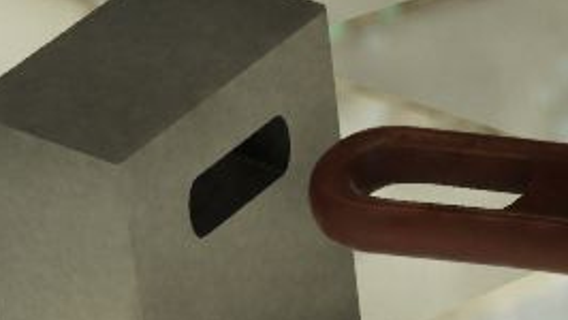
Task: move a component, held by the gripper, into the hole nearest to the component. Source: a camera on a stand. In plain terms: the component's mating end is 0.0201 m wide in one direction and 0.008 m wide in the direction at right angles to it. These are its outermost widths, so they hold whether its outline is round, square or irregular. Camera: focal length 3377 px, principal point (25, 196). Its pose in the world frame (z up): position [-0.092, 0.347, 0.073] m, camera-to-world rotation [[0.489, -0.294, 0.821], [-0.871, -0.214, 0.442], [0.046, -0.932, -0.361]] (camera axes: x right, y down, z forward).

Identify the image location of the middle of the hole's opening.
(240, 176)
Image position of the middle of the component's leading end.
(315, 180)
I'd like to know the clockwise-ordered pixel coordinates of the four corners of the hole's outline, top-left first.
(185, 186), (286, 108), (293, 167), (193, 245)
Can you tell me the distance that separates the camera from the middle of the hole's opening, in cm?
45.2 cm
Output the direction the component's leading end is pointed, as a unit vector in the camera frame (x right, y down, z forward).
[-0.85, -0.11, 0.51]
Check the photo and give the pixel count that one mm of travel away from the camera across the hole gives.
4.3
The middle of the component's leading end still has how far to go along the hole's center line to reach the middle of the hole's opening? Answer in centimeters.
1.42 cm
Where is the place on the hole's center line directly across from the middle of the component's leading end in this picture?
(324, 205)
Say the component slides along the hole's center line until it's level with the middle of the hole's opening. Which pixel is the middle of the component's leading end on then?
(230, 151)
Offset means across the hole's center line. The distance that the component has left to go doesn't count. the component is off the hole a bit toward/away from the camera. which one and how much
toward, 4.0 mm
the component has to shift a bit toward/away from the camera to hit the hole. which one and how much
away, 4.0 mm
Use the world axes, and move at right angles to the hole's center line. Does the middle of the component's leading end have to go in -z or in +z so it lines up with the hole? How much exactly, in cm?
0.42 cm -z
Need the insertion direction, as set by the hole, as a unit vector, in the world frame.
[0.22, 0.97, 0.00]
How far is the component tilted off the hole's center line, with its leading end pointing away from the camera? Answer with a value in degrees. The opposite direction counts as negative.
-7
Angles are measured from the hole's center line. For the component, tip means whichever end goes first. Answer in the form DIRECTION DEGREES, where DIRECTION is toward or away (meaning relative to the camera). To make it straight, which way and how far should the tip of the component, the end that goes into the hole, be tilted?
away 7
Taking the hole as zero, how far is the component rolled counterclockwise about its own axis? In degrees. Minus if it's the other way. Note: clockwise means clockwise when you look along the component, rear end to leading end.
5
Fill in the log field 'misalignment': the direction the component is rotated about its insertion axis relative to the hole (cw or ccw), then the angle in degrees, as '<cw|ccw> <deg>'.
ccw 5
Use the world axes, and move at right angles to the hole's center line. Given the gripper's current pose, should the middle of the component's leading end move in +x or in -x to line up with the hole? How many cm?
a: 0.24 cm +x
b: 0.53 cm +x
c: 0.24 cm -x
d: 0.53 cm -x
a
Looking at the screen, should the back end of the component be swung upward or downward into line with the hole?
downward
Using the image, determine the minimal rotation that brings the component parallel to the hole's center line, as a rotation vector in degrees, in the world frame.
[7, -2, -11]
